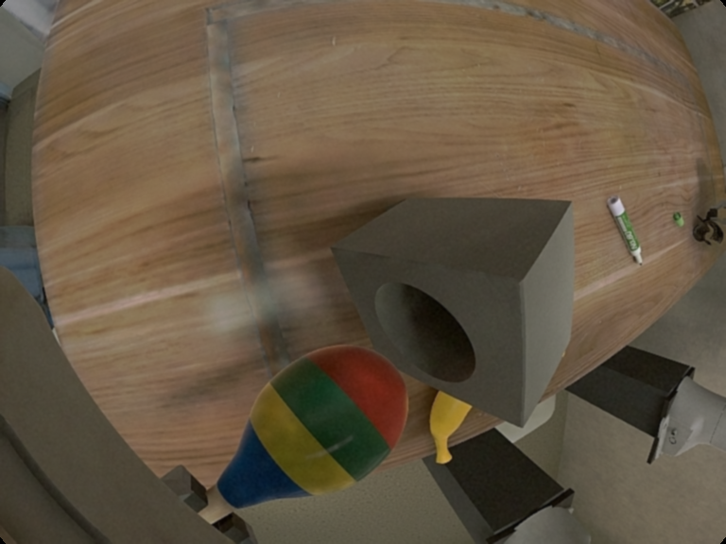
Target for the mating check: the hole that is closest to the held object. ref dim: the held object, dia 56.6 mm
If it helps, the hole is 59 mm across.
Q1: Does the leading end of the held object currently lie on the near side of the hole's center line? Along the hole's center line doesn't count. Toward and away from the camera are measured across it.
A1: No
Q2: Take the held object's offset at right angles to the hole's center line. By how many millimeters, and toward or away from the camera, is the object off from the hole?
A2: 3.7 mm away from the camera.
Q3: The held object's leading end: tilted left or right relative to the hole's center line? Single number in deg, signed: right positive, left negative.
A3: 1.1
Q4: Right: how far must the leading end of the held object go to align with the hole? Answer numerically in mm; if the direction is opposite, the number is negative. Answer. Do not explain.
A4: 0.1
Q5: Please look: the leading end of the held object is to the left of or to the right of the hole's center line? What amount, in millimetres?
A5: Left, 0.1 mm
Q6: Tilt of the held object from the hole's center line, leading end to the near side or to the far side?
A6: Near side
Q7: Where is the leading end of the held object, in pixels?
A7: (391, 365)
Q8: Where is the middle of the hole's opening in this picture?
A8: (421, 336)
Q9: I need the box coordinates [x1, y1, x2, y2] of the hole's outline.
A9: [374, 282, 475, 382]
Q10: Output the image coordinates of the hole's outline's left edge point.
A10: (376, 292)
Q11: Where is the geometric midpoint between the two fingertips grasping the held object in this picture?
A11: (203, 503)
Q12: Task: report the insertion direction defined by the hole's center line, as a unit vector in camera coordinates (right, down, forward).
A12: [0.71, -0.52, 0.47]
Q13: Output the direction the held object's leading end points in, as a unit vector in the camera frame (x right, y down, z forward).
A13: [0.73, -0.55, 0.40]
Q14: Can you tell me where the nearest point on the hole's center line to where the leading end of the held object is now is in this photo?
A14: (393, 363)
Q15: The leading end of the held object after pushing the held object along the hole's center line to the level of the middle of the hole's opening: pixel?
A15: (418, 338)
